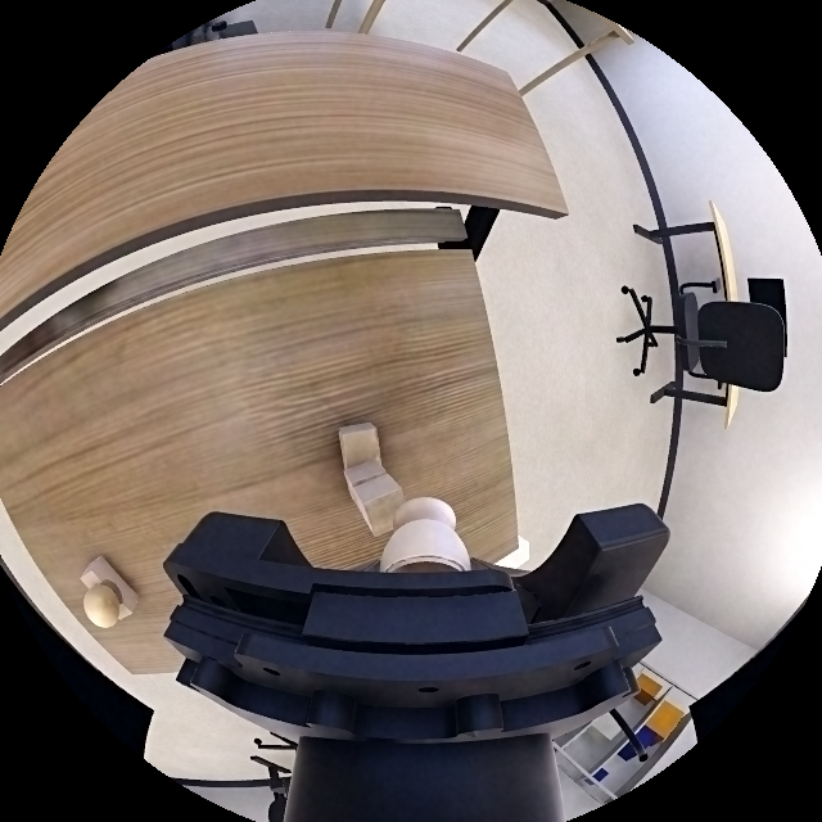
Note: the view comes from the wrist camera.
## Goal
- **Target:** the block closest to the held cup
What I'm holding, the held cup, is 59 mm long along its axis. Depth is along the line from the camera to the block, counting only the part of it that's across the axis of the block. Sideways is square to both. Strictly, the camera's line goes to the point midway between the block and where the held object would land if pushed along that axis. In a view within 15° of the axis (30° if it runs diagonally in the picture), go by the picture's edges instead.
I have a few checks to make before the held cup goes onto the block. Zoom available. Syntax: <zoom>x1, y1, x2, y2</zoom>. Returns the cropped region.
<zoom>310, 460, 500, 650</zoom>
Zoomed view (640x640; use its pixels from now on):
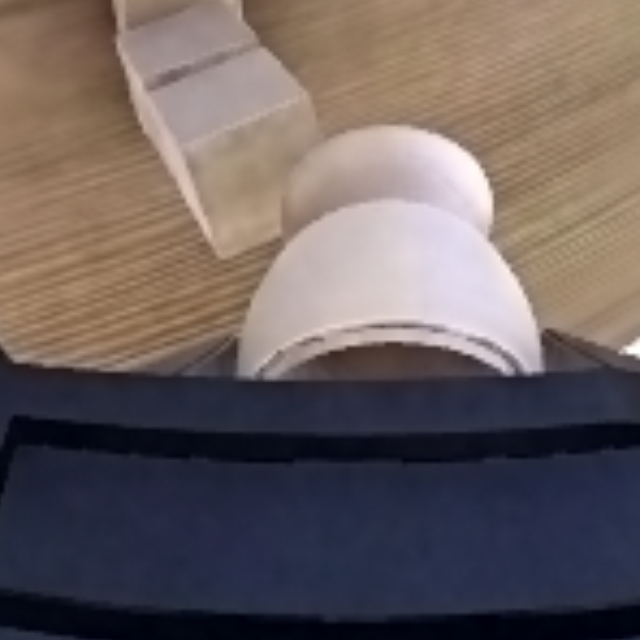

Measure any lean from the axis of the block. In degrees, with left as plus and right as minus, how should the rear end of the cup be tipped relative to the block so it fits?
-23.7°

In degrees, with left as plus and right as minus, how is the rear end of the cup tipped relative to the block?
+23.7°

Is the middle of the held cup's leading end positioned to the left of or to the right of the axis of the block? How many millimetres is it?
14 mm right

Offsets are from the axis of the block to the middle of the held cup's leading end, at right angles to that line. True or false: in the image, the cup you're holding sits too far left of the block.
False
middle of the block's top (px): (265, 181)
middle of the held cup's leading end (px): (386, 212)
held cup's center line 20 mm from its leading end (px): (387, 277)
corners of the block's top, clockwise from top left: (178, 150), (311, 94), (345, 208), (221, 263)
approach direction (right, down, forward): [-0.41, -0.16, 0.90]
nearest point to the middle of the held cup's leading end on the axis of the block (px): (304, 231)
